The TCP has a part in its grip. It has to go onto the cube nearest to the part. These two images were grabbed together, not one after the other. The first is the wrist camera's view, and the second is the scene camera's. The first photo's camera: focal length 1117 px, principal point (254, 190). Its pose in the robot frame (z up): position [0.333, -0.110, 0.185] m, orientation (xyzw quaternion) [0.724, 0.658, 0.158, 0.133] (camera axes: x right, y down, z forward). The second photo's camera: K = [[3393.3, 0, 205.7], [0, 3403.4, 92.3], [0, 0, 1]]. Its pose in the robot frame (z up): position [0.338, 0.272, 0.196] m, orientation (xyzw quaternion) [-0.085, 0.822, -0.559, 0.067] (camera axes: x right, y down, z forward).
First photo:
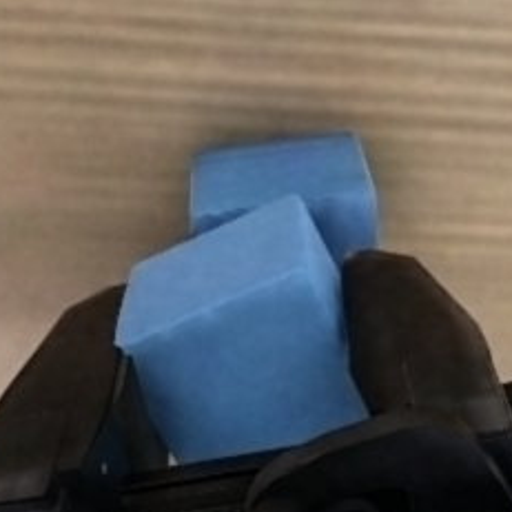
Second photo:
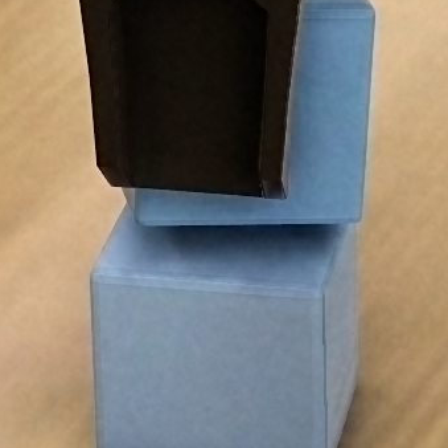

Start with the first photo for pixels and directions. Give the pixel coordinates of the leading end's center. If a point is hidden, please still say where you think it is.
(252, 303)
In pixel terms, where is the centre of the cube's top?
(290, 284)
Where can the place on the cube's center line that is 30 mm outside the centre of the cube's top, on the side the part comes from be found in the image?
(308, 389)
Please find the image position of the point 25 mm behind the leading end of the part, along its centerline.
(249, 385)
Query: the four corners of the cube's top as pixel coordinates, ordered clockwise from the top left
(188, 213), (376, 191), (386, 350), (210, 370)
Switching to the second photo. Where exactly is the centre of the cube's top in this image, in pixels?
(225, 228)
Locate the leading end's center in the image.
(229, 183)
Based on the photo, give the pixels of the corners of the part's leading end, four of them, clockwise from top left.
(101, 144), (318, 142), (365, 223), (134, 226)
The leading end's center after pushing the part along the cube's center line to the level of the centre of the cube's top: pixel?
(230, 207)
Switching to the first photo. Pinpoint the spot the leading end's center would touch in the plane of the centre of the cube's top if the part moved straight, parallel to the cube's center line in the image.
(251, 292)
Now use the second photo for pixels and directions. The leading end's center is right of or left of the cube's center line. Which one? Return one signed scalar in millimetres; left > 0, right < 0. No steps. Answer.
-0.6
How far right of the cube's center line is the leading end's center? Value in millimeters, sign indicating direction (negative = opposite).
0.6
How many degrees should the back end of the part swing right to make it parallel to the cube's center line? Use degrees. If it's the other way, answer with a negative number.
-4
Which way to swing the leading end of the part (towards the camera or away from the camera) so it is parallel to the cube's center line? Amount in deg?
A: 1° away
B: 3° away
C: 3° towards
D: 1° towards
B
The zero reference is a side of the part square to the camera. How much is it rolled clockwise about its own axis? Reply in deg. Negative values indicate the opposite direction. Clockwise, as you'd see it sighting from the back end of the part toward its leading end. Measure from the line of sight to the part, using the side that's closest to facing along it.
-11
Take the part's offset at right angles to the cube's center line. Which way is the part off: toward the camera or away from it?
Away from the camera, 6.5 mm.
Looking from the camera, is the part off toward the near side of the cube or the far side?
Far side
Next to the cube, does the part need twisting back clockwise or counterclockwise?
clockwise
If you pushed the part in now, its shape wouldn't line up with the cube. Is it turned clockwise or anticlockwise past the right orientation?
It's turned anticlockwise past it.
